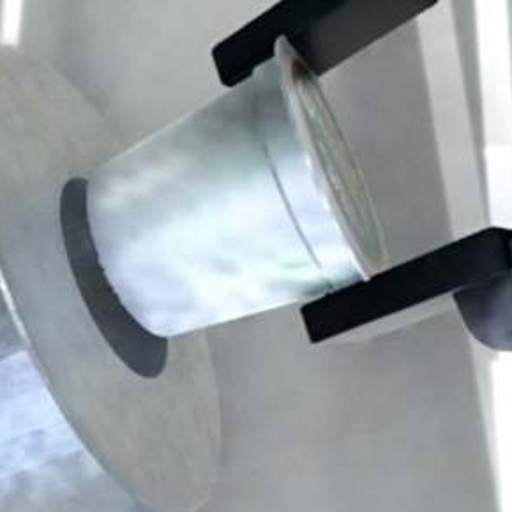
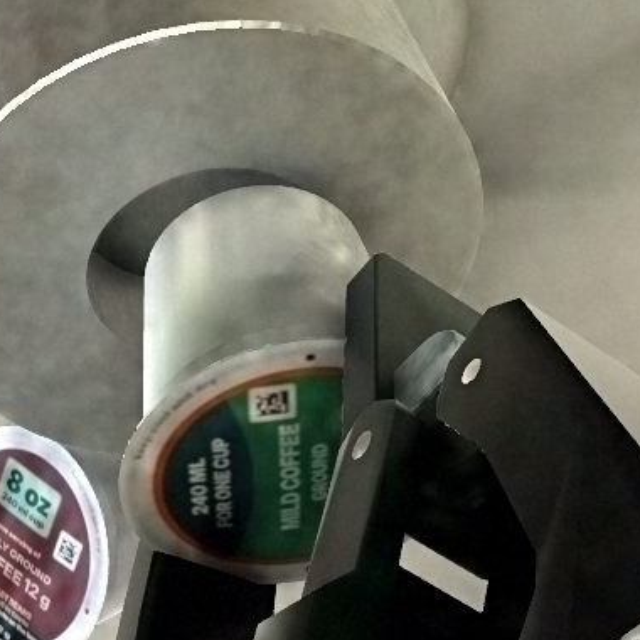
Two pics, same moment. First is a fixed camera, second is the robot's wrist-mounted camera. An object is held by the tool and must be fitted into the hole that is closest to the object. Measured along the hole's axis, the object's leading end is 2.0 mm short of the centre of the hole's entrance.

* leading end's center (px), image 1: (129, 254)
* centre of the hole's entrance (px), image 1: (117, 276)
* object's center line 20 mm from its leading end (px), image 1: (218, 216)
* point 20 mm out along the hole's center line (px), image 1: (210, 237)
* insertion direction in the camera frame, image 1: [-0.88, 0.35, 0.32]
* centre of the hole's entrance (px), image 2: (212, 268)
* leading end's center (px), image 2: (253, 265)
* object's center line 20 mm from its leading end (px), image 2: (272, 350)
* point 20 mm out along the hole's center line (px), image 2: (235, 353)
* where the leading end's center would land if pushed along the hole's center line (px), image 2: (250, 257)
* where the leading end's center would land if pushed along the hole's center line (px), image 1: (120, 258)

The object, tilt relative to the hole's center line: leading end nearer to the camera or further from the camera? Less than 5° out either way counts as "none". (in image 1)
none

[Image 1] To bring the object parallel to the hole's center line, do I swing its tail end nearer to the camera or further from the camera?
further

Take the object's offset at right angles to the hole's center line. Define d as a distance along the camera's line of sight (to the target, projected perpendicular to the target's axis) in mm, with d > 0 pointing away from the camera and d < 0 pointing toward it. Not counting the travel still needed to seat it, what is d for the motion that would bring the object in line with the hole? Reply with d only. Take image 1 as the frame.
-5.8

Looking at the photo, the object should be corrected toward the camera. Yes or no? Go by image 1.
Yes

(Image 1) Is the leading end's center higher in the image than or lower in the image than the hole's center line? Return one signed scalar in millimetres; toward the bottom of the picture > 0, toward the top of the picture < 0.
-3.1

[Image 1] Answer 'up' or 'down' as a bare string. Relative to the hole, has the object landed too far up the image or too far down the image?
up

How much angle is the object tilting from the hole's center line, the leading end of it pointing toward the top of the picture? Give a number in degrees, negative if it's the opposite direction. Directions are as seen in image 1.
0
